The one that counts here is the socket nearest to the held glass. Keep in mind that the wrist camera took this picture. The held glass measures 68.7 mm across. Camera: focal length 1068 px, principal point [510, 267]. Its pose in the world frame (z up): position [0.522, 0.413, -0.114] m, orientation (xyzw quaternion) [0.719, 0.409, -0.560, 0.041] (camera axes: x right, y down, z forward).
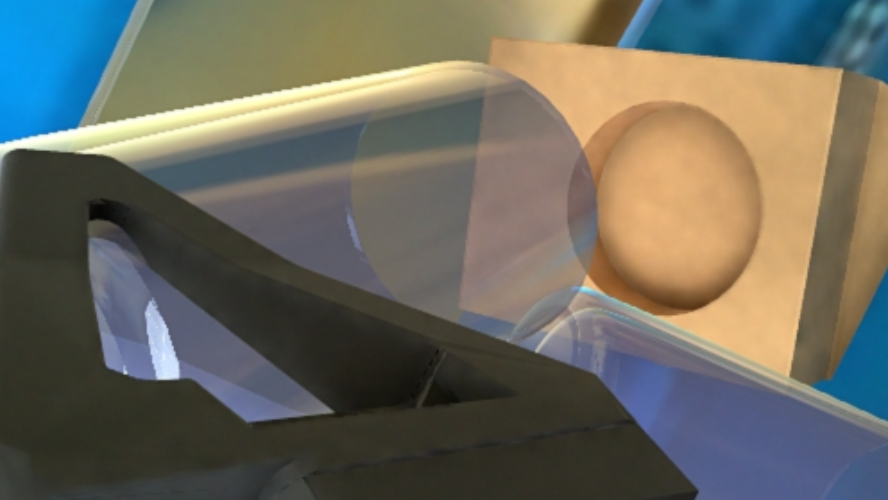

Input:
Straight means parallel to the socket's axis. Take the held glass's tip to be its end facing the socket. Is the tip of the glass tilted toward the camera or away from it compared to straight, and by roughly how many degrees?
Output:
Away from the camera, 7°
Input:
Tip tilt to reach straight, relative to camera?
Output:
7° toward the camera.
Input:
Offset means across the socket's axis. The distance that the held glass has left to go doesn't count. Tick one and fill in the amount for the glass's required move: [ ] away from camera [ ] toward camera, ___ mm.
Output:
Away from camera, 13.2 mm
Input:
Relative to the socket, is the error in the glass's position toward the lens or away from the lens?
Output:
Toward the lens
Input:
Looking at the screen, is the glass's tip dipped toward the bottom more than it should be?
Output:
No
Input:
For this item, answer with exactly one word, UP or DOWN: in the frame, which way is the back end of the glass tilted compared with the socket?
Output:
DOWN
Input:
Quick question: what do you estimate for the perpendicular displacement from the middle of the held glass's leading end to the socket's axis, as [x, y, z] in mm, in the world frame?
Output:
[-5.0, -11.1, 5.5]
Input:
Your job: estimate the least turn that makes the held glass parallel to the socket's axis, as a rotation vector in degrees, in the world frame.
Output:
[-1, -12, 2]
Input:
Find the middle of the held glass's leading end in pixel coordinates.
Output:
[466, 206]
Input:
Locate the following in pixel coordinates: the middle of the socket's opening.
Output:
[658, 208]
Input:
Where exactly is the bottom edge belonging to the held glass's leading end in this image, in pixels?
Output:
[482, 344]
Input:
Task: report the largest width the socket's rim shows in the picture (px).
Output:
216
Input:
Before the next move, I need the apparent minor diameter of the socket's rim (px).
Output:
194
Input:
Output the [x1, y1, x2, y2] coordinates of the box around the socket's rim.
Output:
[566, 100, 761, 315]
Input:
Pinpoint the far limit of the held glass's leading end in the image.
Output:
[348, 213]
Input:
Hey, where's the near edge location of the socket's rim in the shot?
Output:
[762, 206]
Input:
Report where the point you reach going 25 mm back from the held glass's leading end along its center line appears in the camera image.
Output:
[411, 227]
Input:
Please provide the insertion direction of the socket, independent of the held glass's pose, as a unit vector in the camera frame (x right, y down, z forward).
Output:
[0.56, -0.06, 0.83]
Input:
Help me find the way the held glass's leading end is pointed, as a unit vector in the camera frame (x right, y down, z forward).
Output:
[0.45, -0.24, 0.86]
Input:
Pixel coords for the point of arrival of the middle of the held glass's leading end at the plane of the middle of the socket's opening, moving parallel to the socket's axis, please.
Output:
[693, 201]
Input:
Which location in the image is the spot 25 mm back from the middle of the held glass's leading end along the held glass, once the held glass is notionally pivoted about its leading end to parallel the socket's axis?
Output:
[398, 208]
